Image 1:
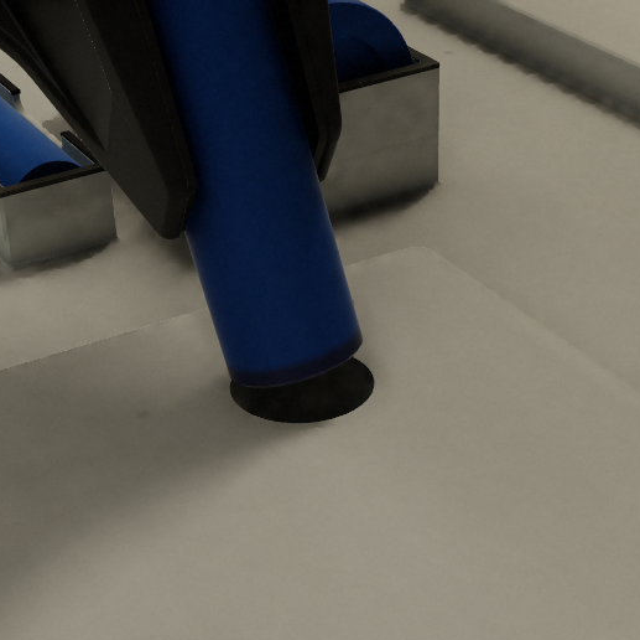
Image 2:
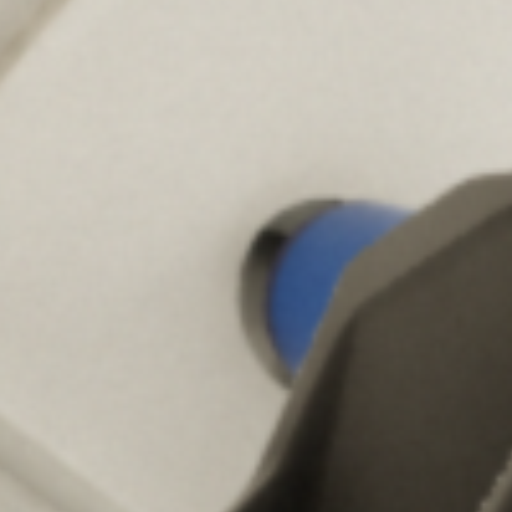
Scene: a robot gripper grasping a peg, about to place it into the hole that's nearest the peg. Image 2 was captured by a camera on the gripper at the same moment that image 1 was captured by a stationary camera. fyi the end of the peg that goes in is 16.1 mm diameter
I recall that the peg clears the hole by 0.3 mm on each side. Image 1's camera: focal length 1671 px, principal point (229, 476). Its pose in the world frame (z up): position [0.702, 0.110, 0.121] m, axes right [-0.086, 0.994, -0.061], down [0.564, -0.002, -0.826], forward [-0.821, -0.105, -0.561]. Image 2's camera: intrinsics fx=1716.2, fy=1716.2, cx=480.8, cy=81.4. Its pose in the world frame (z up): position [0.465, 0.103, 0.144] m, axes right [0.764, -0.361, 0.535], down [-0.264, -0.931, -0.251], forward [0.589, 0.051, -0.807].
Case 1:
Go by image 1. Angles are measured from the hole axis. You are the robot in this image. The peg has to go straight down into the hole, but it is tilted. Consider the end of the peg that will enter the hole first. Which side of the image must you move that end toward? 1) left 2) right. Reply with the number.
1

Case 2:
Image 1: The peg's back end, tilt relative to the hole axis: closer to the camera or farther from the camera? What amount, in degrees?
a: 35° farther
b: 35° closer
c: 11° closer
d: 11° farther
d

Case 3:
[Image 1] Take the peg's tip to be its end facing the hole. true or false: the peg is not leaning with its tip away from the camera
true

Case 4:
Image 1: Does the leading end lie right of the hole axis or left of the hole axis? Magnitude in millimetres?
0.4 mm left

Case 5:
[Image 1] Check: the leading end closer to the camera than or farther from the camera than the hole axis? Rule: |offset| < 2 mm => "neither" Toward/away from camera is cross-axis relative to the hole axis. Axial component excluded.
neither
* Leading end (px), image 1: (297, 360)
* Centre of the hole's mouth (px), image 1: (301, 383)
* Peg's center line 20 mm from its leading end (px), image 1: (249, 197)
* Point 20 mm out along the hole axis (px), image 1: (295, 228)
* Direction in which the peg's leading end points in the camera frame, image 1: [0.28, 0.88, 0.38]
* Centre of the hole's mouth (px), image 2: (333, 299)
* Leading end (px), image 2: (355, 298)
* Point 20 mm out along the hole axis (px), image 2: (461, 259)
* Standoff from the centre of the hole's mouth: 3.2 mm
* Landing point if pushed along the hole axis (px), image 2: (336, 304)
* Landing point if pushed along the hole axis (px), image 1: (298, 383)
